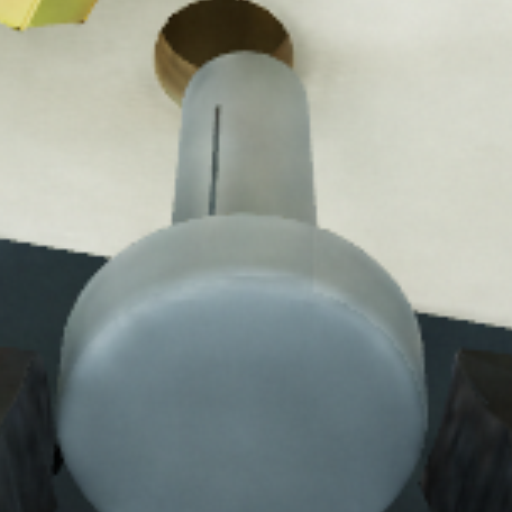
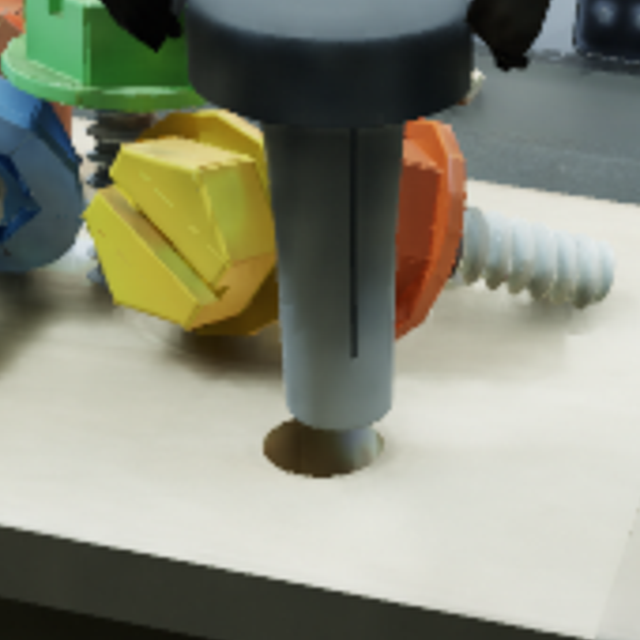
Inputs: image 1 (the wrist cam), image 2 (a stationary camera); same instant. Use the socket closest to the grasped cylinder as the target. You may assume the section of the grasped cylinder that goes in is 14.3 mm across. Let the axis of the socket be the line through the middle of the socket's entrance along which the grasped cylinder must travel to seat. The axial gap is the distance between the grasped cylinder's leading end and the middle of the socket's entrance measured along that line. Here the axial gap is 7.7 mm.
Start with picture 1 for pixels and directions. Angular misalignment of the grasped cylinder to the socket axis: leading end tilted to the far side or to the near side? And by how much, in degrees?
Near side, 1°
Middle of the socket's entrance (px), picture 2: (323, 444)
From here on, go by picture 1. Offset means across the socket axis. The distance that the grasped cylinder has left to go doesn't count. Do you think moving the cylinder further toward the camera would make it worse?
No
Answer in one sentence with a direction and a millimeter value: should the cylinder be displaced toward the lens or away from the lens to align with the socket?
It should be displaced 2 mm toward the lens.
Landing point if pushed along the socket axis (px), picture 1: (245, 71)
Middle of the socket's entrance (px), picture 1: (223, 59)
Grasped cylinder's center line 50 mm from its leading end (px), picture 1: (242, 395)
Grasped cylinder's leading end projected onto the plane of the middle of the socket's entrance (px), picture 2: (340, 451)
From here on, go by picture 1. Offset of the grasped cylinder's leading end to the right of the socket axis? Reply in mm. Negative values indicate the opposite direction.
3
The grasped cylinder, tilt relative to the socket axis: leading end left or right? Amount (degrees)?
0°
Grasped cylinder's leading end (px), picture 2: (339, 403)
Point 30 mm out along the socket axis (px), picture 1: (221, 200)
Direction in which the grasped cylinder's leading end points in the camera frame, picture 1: [-0.02, -0.46, 0.89]
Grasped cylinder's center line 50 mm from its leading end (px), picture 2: (331, 36)
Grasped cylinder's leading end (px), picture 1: (245, 104)
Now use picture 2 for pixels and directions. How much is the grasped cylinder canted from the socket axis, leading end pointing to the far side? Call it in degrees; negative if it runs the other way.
1
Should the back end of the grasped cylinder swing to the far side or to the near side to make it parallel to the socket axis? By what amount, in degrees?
Far side, 1°
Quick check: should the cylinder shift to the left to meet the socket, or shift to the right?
It should shift to the left.
